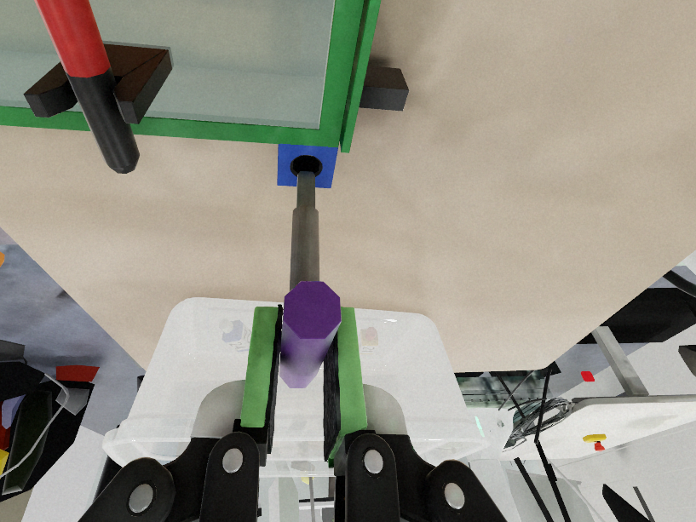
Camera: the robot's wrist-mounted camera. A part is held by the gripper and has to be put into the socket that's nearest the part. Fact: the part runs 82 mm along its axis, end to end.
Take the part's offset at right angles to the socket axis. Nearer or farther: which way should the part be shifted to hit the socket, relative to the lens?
Farther
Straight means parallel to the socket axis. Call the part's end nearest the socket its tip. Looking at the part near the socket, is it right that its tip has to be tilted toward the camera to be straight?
No
